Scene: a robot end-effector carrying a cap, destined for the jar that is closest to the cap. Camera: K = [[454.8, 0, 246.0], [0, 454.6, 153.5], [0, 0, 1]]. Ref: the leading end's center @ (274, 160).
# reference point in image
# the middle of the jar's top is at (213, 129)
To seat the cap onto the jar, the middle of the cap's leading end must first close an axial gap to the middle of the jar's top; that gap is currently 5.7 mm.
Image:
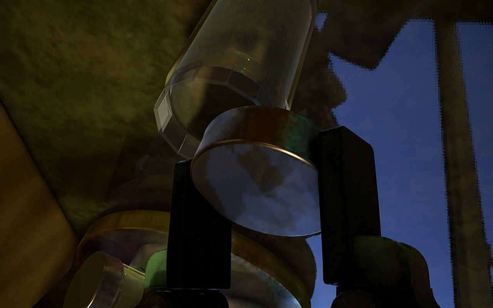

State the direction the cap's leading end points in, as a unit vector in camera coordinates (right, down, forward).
[0.30, -0.75, 0.60]
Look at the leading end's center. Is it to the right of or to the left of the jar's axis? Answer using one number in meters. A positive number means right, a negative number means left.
+0.0205
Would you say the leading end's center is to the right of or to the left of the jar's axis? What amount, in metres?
Right, 0.0205 m
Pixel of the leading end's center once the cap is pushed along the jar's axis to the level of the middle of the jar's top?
(278, 147)
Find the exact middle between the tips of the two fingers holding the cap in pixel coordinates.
(266, 147)
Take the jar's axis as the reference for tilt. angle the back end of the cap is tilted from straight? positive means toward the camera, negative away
-5.8°
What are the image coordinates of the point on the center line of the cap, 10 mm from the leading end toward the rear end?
(265, 187)
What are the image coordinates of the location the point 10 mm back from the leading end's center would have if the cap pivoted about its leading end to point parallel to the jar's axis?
(267, 185)
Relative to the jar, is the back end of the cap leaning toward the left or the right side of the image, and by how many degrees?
Toward the left side, 1.8 degrees
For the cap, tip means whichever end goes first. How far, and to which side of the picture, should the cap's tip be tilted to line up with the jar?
1.8° to the left
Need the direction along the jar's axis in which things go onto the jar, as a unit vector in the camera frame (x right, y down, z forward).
[0.24, -0.70, 0.67]
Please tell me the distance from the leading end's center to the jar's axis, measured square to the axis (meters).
0.0207 m
